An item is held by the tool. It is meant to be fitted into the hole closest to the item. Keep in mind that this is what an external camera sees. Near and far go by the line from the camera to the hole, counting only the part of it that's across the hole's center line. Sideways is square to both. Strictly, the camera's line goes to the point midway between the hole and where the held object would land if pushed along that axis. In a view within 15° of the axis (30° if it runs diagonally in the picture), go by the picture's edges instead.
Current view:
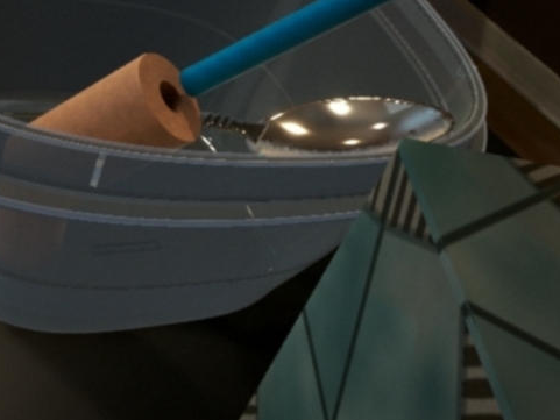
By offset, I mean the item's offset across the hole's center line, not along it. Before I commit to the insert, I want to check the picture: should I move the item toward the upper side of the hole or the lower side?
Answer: Move it toward the lower side in the picture.

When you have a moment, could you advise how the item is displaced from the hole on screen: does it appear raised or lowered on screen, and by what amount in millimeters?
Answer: Raised, 0.7 mm

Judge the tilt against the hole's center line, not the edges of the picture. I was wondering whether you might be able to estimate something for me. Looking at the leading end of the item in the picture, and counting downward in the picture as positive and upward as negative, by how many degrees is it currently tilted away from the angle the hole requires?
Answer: -2.2°

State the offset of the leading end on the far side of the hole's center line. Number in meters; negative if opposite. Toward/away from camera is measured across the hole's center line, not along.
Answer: +0.0057

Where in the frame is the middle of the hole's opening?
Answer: (171, 97)

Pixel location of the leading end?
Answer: (186, 85)

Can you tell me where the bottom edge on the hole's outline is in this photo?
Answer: (180, 112)

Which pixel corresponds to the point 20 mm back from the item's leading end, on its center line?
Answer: (254, 50)

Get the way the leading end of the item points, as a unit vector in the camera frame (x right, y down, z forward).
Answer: [-0.85, 0.33, 0.41]

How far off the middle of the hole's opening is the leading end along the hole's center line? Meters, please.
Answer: 0.0022 m

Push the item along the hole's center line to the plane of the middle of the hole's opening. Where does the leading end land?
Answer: (179, 89)

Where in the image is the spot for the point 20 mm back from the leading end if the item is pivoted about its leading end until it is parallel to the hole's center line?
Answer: (253, 47)

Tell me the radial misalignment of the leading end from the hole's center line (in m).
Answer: 0.0057

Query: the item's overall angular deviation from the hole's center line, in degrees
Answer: 2.3
